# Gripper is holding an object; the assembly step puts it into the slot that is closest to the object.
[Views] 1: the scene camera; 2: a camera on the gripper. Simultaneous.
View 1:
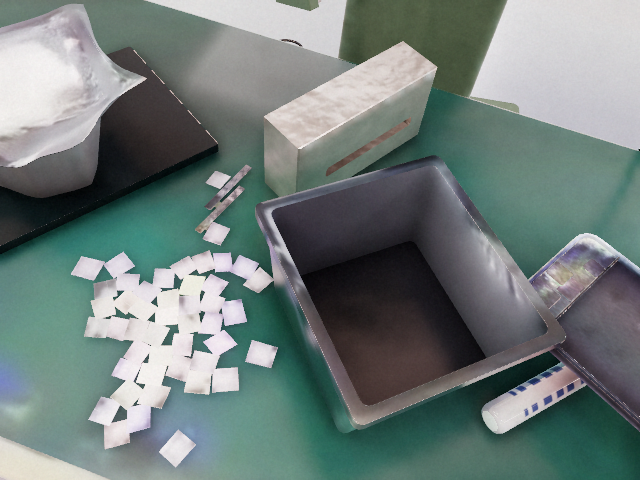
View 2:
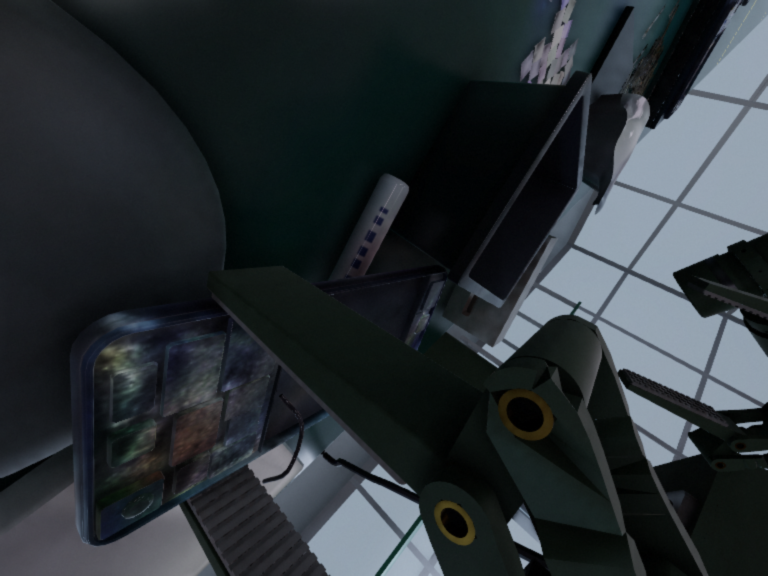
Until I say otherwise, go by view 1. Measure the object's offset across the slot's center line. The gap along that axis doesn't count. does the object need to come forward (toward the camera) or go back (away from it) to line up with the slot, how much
back, 11.5 mm

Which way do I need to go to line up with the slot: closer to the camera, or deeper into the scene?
Deeper into the scene.

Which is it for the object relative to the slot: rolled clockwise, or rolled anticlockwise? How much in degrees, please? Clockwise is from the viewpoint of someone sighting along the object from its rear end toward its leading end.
Anticlockwise, 1 deg

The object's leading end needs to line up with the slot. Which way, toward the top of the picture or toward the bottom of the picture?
Down

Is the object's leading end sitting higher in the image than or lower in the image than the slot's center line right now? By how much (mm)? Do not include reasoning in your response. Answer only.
Higher, 13.4 mm
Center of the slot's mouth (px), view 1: x=370, y=145
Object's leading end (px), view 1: x=544, y=265
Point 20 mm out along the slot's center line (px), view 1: x=391, y=164
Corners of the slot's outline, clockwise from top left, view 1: x=326, y=168, x=412, y=116, x=409, y=124, x=325, y=177
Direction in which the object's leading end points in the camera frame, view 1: [-0.66, -0.64, 0.39]
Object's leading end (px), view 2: x=425, y=318
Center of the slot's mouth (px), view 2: x=480, y=282
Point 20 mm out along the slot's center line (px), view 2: x=472, y=284
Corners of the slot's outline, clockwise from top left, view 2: x=494, y=243, x=502, y=247, x=468, y=317, x=461, y=313
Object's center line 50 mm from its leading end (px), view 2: x=378, y=337
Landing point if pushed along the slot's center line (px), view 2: x=495, y=293
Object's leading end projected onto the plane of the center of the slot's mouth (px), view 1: x=378, y=124

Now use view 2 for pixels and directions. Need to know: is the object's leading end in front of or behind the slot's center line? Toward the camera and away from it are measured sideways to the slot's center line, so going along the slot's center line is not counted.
In front

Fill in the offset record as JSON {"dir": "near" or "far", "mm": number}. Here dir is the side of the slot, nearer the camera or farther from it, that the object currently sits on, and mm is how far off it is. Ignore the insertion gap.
{"dir": "near", "mm": 9.8}

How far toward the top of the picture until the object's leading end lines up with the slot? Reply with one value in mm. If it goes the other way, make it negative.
+14.8

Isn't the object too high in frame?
No
